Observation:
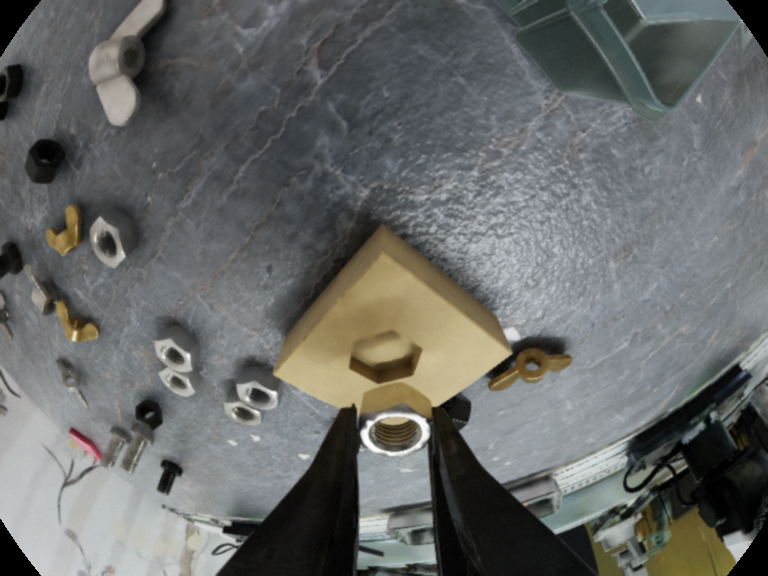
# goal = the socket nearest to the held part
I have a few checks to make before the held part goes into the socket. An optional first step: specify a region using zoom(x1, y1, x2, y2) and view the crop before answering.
zoom(300, 280, 490, 470)
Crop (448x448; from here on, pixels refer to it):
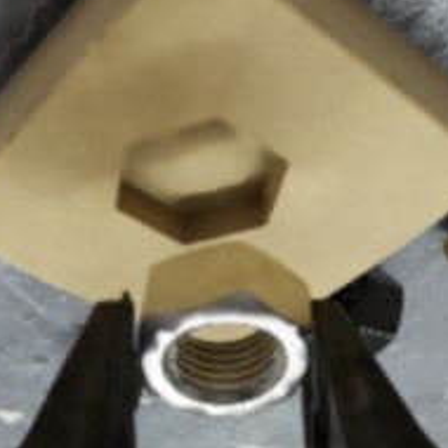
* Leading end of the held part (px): (221, 303)
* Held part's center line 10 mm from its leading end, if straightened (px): (223, 359)
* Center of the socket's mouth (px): (200, 187)
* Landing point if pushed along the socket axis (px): (218, 210)
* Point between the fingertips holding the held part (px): (222, 338)
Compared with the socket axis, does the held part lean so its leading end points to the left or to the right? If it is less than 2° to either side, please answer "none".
none
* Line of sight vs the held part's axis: 42.3°
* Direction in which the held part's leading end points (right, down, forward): [-0.01, -0.34, 0.94]
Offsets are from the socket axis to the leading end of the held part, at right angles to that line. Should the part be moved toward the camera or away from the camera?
toward the camera
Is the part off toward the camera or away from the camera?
away from the camera
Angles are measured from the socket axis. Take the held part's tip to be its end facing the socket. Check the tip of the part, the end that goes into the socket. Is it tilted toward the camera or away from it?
Away from it
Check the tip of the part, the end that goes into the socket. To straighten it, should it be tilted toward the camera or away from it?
Toward the camera
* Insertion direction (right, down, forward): [-0.01, -0.53, 0.85]
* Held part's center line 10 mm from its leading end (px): (223, 350)
